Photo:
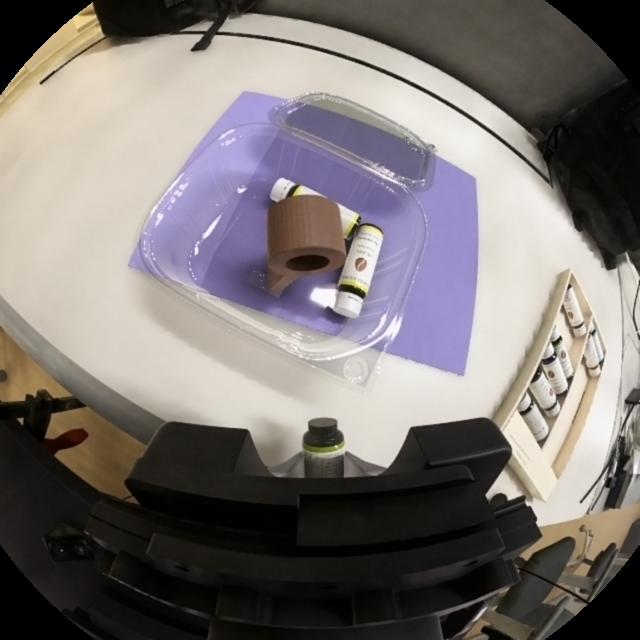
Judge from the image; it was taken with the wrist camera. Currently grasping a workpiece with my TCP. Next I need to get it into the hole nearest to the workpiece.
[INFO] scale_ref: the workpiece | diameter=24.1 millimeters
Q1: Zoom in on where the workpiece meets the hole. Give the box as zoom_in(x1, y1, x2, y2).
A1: zoom_in(90, 160, 460, 530)
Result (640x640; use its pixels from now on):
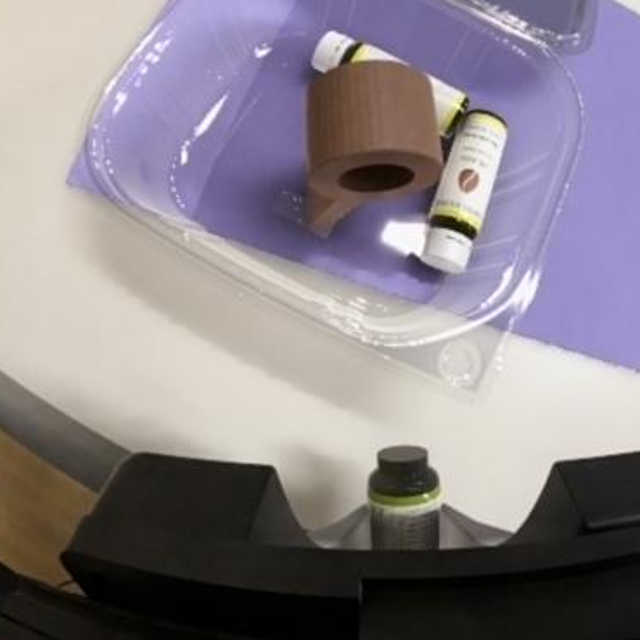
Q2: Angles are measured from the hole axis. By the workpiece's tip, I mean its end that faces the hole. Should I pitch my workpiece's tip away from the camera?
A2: Yes.
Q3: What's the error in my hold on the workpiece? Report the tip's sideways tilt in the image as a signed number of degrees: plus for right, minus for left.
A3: 3°
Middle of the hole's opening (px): x=376, y=179
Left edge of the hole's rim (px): x=337, y=182
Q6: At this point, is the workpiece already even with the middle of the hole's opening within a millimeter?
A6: No
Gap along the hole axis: 90 mm
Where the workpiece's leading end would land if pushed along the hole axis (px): x=377, y=178
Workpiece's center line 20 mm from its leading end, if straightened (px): x=408, y=510
